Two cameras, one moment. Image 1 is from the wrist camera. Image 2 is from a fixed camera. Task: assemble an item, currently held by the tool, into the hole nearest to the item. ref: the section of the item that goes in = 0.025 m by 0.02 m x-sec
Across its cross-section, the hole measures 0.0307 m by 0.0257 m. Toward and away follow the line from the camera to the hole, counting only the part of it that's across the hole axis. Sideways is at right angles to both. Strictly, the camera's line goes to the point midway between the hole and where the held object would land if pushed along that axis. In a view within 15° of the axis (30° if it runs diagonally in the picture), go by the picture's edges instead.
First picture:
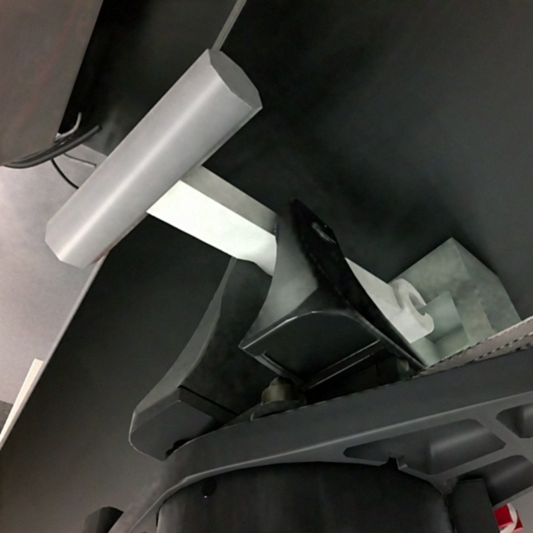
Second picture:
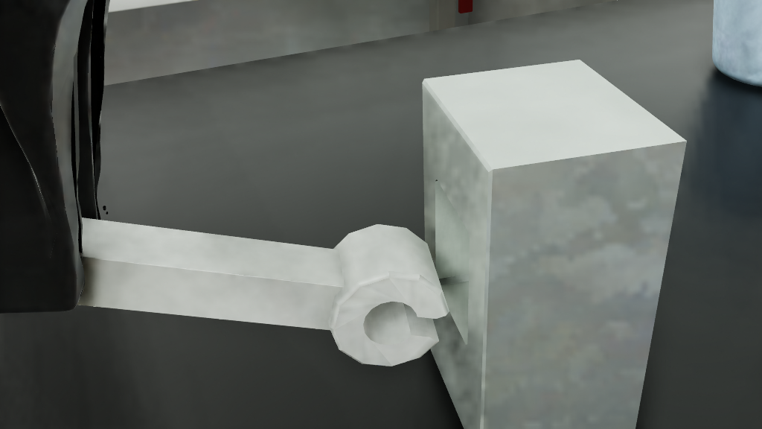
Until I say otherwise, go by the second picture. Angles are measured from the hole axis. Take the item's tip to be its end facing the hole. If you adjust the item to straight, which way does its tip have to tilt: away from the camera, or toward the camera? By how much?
Toward the camera, 5.7 degrees
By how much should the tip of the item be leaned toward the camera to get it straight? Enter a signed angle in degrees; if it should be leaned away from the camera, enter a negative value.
5.7°
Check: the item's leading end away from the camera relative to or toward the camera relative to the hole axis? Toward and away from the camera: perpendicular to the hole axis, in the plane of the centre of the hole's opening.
toward
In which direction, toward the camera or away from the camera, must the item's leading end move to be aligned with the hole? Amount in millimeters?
away, 1.8 mm
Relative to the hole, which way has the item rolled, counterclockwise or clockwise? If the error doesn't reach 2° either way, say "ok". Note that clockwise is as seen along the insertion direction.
ok
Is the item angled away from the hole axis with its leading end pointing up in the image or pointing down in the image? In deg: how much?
down, 15.6°
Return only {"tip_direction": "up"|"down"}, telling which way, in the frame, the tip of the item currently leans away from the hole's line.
{"tip_direction": "down"}
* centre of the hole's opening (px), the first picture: (433, 330)
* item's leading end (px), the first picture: (410, 323)
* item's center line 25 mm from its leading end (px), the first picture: (380, 306)
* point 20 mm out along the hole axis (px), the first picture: (403, 308)
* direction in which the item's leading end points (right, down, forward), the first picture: [0.67, 0.35, 0.65]
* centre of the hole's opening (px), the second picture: (451, 261)
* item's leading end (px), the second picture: (436, 300)
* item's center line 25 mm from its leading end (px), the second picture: (327, 288)
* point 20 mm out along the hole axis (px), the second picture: (365, 275)
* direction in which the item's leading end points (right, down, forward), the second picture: [0.97, 0.13, 0.23]
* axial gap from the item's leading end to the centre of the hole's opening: 5.4 mm
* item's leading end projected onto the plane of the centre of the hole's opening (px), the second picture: (459, 296)
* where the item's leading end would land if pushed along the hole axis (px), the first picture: (418, 328)
